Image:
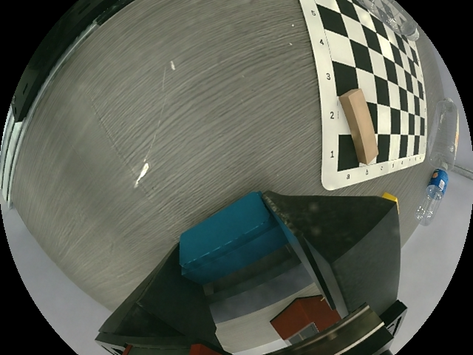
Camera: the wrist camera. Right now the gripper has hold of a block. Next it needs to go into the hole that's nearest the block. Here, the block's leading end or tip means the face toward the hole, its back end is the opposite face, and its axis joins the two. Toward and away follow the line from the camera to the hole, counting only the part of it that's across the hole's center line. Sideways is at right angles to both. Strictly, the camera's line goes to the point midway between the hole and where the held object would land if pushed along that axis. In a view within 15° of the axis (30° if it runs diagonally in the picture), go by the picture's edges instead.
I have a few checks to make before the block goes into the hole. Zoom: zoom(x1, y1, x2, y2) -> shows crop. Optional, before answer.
zoom(170, 150, 360, 340)
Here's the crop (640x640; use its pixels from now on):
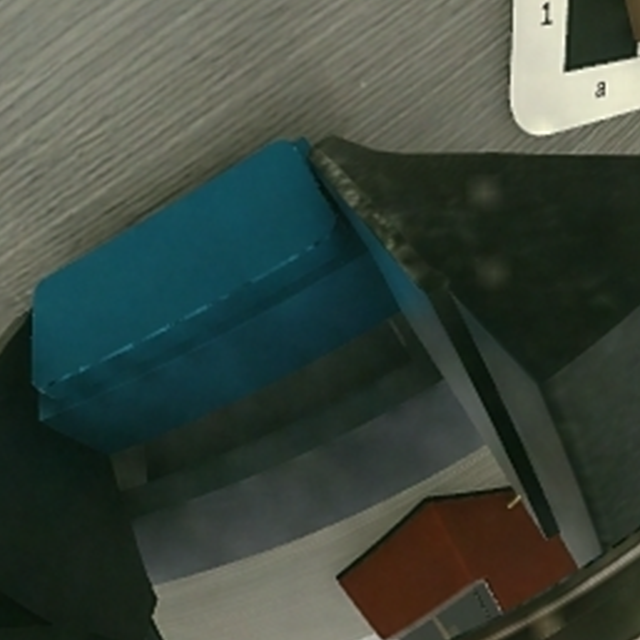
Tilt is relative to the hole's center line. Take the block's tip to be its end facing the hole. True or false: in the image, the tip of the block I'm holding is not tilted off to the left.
True
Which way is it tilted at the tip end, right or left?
right
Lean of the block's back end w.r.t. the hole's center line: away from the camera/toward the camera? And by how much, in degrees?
9° toward
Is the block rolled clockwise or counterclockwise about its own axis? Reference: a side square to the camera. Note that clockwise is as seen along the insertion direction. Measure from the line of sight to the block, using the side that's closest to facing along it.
Clockwise
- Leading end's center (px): (229, 328)
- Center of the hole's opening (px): (240, 377)
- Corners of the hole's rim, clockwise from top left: (109, 380), (352, 258), (415, 357), (111, 494)
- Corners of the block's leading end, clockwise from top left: (94, 335), (340, 196), (410, 305), (107, 456)
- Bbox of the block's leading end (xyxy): [94, 196, 410, 456]
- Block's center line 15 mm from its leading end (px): (188, 291)
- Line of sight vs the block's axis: 41°
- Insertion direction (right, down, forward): [0.47, 0.82, 0.34]
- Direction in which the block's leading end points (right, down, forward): [0.48, 0.72, 0.50]
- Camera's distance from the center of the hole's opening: 12.0 cm
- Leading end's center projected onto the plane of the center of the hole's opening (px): (257, 364)
